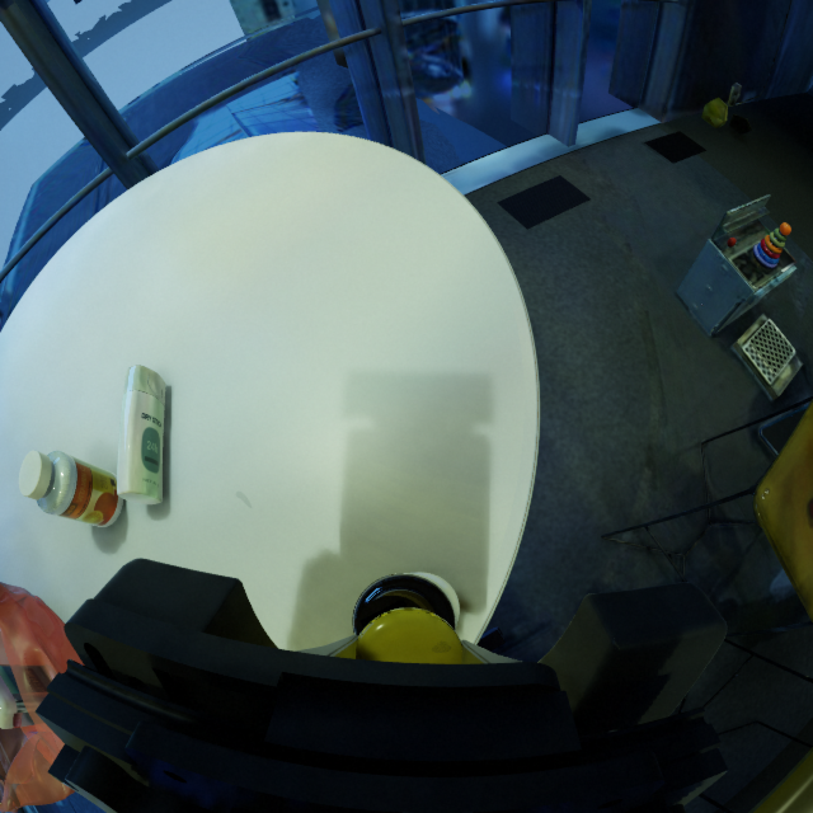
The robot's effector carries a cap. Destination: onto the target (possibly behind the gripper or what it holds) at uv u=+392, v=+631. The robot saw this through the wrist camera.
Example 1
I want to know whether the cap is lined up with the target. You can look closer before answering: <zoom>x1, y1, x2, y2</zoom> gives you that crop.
<zoom>280, 540, 480, 740</zoom>
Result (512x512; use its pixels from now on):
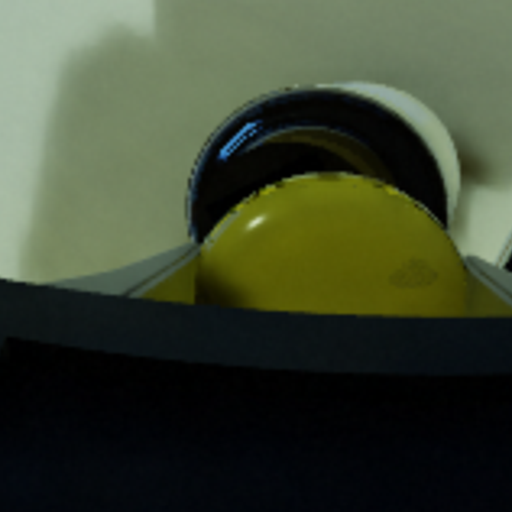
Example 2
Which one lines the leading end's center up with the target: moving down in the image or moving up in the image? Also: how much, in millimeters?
8 mm up
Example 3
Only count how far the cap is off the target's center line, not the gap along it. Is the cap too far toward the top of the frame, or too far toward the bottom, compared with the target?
Too far toward the bottom
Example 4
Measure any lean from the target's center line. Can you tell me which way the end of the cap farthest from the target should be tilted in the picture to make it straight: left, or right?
Left
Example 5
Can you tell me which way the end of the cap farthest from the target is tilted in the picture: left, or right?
Right
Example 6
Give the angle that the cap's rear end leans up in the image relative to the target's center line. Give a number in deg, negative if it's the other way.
0
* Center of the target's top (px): [289, 233]
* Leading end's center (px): [329, 296]
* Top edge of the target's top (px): [289, 140]
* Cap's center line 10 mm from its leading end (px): [329, 309]
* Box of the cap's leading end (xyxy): [199, 173, 460, 413]
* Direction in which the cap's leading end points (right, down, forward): [0.01, 0.40, 0.92]
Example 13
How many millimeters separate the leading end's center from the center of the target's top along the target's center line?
Unclear when looking along the axis: probably 2 to 21 mm. A look from the side would help.
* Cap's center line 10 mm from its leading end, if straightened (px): [319, 309]
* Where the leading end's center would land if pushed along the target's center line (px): [339, 282]
